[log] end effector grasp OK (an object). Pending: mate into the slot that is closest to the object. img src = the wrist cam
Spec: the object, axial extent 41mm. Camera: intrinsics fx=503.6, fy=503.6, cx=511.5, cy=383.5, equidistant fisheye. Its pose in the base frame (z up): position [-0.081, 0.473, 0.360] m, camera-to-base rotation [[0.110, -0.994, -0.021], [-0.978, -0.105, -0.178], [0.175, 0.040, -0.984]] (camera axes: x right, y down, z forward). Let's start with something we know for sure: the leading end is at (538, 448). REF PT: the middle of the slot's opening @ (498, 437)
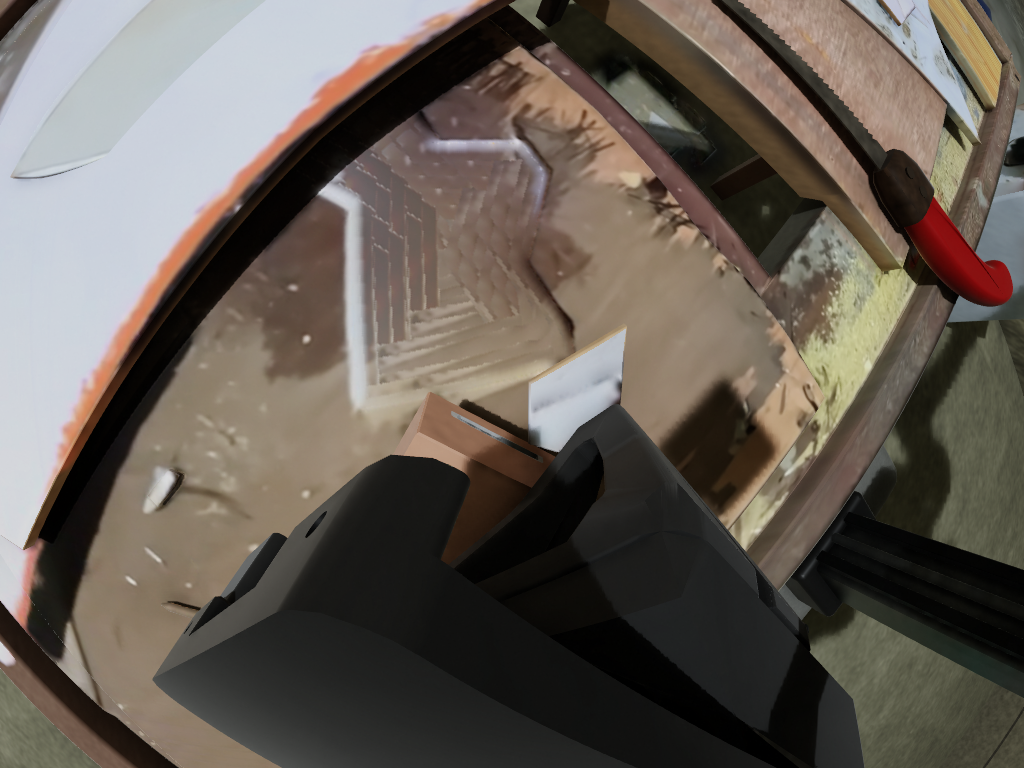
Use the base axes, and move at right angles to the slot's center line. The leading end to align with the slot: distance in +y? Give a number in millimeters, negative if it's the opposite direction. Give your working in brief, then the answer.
Move right ≈ -10.6 mm, along [-0.47, -0.85, 0.24]
Move away from the camera ≈ -3.8 mm, along [0.22, -0.38, -0.90]
y: -10.6 × -0.85 + -3.8 × -0.38 = 10.5 mm
Final answer: 10.5

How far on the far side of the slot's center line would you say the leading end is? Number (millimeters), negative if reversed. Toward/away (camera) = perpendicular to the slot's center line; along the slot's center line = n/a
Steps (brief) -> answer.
Leading end at (538, 448), slot at (498, 437)
Gap along the axis ≈ 2.4 mm
Pushed straight in, it lands at (533, 455)
Its miss has a component of 5.5 px away from the camera
Scale that way ≈ 1.45 px/mm
Offset = 5.5 / 1.45 = 3.8 mm
Final answer: 3.8

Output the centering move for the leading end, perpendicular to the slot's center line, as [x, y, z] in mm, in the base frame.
[4.1, 10.5, 0.8]

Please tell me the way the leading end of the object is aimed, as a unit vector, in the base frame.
[-0.86, 0.37, -0.35]

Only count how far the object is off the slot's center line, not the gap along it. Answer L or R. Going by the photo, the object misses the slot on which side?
R

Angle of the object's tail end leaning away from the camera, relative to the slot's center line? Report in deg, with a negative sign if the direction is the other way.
1

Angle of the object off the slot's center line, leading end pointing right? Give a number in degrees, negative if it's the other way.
0

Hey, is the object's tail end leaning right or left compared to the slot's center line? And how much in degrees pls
0 degrees

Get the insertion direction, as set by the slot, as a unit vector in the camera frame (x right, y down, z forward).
[-0.52, 0.80, 0.31]

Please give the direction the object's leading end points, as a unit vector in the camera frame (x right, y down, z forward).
[-0.52, 0.81, 0.29]

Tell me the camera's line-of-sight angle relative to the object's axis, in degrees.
69

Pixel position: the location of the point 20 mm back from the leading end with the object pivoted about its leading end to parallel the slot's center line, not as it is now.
(578, 390)
